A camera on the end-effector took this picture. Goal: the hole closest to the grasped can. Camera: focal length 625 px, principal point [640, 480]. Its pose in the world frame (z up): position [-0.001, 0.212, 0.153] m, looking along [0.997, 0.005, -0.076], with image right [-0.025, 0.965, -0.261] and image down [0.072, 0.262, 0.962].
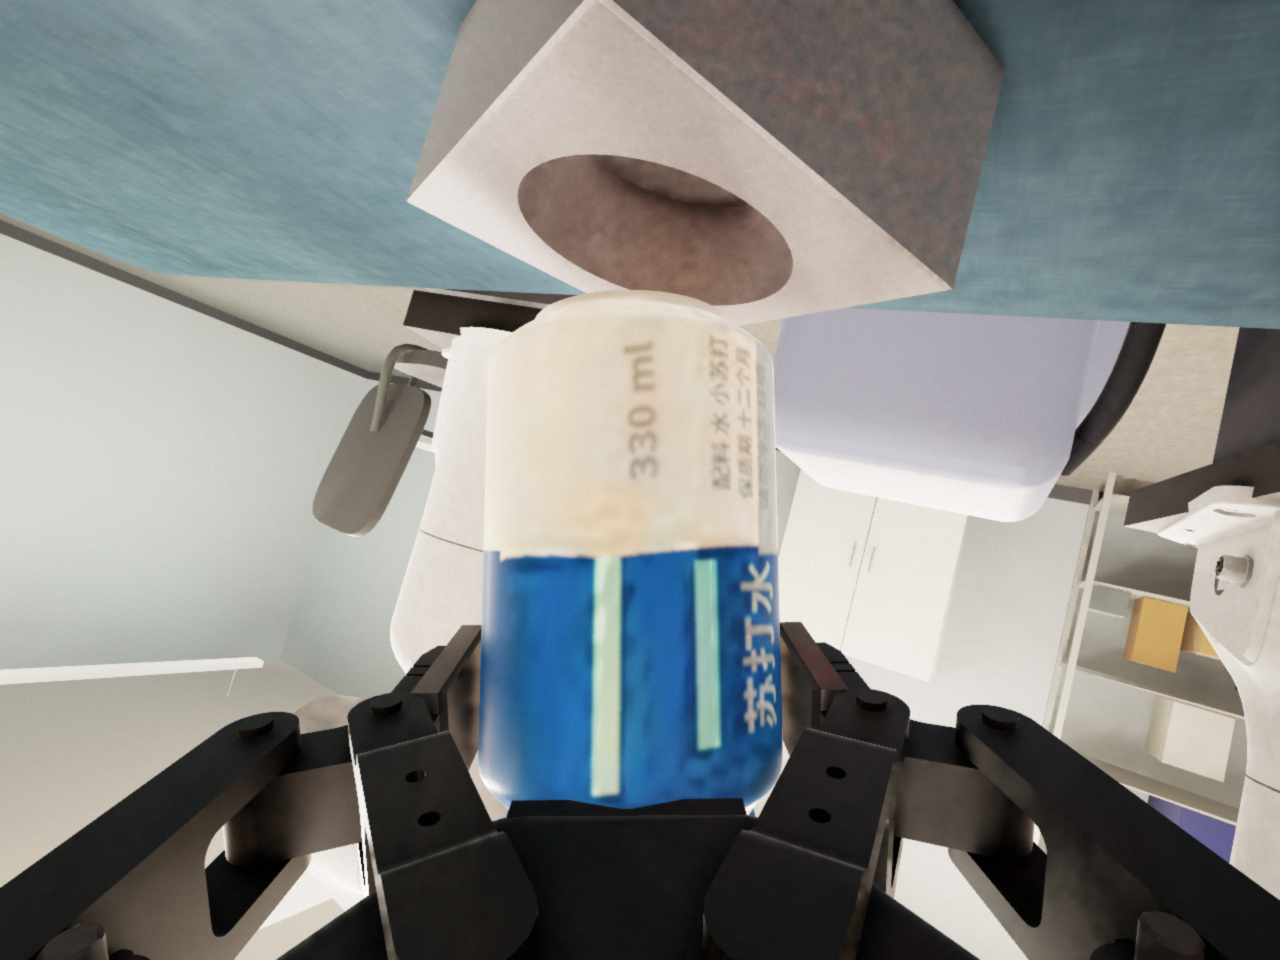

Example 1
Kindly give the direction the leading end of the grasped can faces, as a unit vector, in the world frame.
[0.04, -0.26, -0.96]
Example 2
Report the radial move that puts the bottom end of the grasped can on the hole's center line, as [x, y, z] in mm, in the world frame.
[-0.5, -0.2, 0.0]
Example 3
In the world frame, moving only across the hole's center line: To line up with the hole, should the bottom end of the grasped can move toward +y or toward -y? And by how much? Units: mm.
0 mm
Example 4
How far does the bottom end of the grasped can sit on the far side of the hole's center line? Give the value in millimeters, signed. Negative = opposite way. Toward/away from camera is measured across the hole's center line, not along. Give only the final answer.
1
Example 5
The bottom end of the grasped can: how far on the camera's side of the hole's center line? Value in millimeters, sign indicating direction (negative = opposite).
-1
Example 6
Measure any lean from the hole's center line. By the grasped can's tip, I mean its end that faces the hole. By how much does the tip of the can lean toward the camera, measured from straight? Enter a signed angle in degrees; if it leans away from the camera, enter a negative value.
-3°
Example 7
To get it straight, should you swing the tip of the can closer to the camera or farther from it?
closer
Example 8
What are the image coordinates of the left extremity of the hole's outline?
[518, 202]
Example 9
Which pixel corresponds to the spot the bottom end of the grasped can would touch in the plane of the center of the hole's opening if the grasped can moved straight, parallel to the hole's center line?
[654, 245]
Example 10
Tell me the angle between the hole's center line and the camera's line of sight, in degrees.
65
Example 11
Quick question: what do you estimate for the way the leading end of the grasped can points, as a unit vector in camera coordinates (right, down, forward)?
[0.00, -0.99, 0.11]
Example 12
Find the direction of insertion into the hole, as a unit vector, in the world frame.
[0.00, 0.00, -1.00]
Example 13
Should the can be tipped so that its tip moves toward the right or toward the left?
Its tip should move toward the right.
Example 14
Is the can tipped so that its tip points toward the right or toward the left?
Its tip points toward the left.
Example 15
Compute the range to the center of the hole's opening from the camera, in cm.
16.1 cm
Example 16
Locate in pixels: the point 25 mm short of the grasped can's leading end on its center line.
[631, 432]
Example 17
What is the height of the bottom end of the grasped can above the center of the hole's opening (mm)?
21
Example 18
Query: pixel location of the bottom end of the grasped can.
[631, 329]
